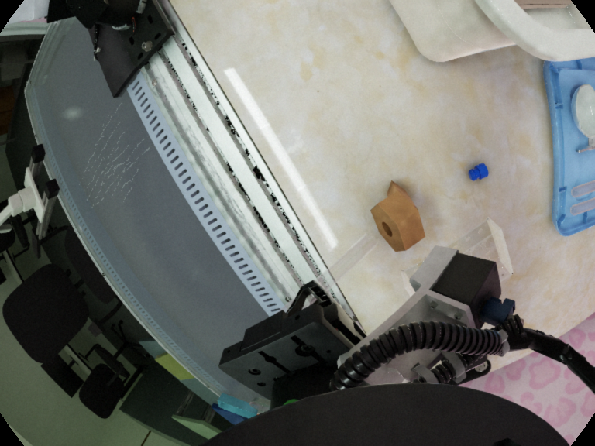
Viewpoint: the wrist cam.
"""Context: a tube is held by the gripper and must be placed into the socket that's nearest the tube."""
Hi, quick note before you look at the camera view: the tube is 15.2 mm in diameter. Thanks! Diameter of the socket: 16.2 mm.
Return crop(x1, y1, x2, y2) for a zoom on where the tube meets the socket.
crop(310, 210, 410, 310)
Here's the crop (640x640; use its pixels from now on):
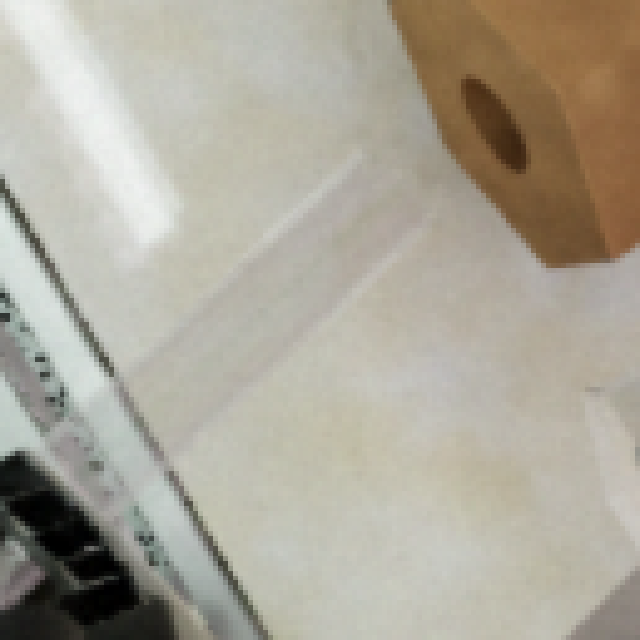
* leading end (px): x=393, y=189
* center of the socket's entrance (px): x=495, y=124
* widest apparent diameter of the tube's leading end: 107 px
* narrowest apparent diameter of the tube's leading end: 28 px
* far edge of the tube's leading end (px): x=382, y=196
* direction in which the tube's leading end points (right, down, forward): [0.75, -0.65, 0.08]
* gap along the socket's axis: 19 mm
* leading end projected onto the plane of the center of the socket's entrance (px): x=500, y=119
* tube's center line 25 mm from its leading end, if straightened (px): x=245, y=282

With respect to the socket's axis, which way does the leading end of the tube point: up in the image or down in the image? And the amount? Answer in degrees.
11° up

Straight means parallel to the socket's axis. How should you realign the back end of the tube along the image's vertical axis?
Tilt it up

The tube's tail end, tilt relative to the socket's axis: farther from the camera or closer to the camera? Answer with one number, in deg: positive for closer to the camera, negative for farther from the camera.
1

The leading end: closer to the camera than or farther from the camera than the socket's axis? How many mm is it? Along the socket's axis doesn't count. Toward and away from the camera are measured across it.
Hard to tell from this view: somewhere between 6 mm closer and 4 mm farther. I'd look again from closer, or from another side.
